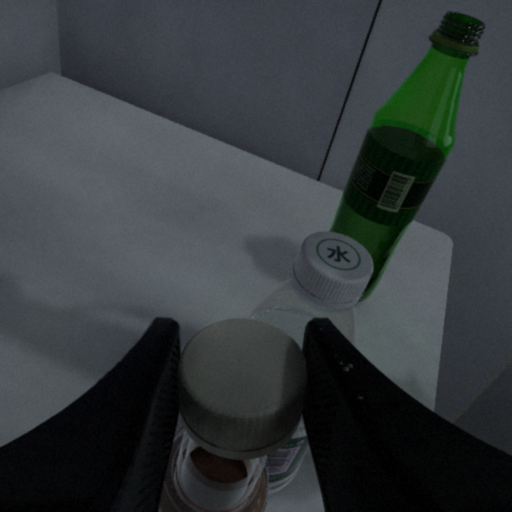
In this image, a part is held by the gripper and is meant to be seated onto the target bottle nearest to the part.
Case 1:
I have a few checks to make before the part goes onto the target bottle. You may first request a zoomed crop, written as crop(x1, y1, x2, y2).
crop(130, 252, 390, 512)
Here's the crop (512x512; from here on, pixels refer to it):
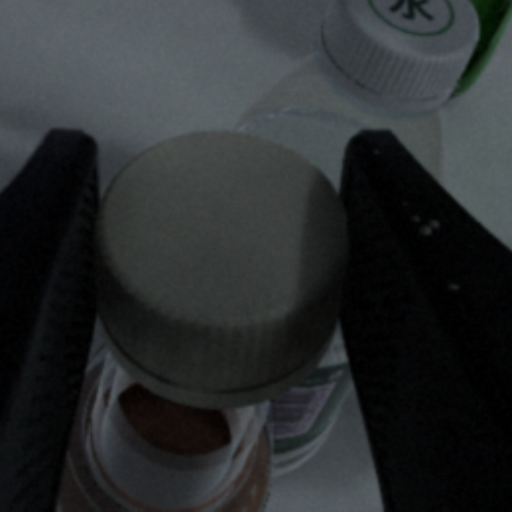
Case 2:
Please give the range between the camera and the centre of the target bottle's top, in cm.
14.8 cm
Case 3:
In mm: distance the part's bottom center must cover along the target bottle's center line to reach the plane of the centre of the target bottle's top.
23.9 mm
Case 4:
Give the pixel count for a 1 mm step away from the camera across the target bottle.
6.5
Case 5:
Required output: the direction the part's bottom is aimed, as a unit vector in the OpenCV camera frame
[-0.05, 0.80, 0.60]
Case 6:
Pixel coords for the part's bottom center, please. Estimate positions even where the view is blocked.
(218, 295)
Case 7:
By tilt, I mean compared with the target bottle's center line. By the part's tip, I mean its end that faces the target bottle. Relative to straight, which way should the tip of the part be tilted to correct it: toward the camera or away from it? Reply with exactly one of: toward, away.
away
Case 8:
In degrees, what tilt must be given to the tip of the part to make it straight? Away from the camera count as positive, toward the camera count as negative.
+2°
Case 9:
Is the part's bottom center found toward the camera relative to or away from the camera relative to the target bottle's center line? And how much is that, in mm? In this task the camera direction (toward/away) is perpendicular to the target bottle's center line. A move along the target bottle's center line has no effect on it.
away, 0.3 mm
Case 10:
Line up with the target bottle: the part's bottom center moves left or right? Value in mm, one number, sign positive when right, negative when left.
-0.1
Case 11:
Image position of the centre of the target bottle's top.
(187, 382)
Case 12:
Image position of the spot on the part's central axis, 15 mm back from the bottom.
(222, 219)
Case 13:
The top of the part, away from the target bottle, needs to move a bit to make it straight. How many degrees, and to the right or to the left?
10° to the right
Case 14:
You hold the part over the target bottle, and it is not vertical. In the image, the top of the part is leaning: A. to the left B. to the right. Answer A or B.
A
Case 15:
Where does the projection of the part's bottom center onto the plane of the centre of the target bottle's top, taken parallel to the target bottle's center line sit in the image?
(188, 380)
